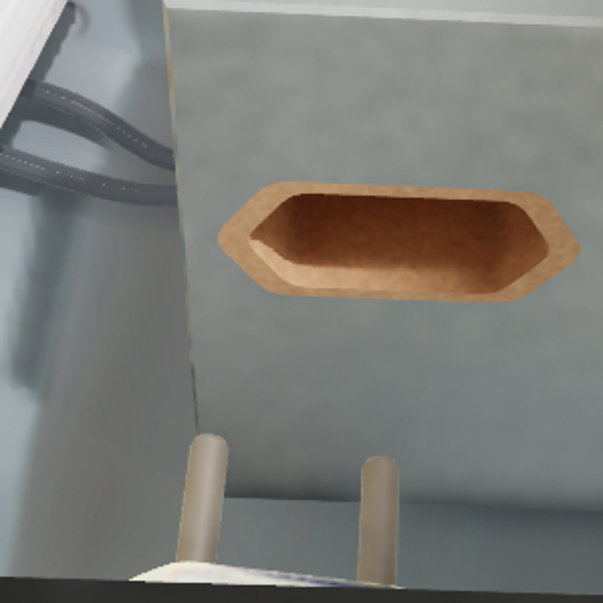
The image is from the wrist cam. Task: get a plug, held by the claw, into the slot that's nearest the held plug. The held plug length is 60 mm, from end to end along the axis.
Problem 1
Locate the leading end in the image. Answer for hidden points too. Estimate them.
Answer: [296, 449]
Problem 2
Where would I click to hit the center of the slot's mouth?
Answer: [399, 246]
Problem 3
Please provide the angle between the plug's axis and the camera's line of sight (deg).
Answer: 58.7°
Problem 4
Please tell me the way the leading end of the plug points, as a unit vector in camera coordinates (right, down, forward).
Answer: [0.05, -0.83, 0.55]
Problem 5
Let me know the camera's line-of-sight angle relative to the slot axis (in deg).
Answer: 49.3°
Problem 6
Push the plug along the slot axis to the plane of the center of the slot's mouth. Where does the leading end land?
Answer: [303, 242]
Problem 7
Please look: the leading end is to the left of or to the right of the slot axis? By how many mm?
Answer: Left, 12.2 mm
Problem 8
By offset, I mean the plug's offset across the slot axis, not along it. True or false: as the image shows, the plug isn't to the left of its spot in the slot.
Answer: False
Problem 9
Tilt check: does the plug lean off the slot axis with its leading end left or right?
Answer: Right
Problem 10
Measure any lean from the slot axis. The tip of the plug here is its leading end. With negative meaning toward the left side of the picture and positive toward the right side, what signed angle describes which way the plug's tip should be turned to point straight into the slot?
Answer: -1.9°
